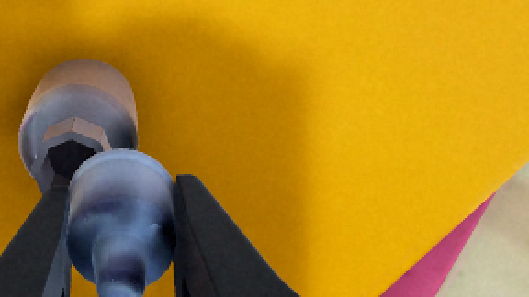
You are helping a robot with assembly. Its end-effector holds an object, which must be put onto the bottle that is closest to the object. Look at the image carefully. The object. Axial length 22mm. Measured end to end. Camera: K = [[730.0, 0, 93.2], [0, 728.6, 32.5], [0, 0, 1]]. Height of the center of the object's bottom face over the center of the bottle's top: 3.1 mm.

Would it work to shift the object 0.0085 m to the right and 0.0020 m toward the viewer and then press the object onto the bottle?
No. That move goes the wrong way. Swing the object's tail end 12° toward the viewer, pivoting on its leading end. Shift the object 0.0085 m to the left and 0.0020 m toward the viewer. Then guide it straight on.
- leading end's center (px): [123, 195]
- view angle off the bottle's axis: 20°
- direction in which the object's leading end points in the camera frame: [0.05, -0.35, 0.93]
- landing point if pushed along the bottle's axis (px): [123, 188]
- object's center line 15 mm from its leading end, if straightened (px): [122, 237]
